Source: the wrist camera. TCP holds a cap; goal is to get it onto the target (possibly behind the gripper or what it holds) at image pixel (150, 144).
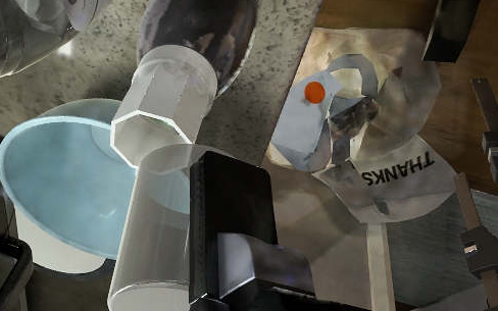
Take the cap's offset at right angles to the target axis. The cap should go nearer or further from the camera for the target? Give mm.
Further, 6.6 mm.

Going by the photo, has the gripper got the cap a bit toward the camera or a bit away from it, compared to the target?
A bit toward the camera, 6.6 mm.

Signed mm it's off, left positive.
-17.5 mm

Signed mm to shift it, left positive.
17.5 mm

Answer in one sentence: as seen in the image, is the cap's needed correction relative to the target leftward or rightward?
Its needed correction is leftward.

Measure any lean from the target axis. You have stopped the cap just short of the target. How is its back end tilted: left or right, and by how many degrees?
Right, 6°

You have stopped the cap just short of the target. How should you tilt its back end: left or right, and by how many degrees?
Left, 6°

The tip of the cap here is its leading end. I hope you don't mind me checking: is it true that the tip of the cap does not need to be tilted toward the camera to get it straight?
Yes

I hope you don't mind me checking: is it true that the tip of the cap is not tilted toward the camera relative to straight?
No

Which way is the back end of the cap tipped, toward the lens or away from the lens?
Away from the lens
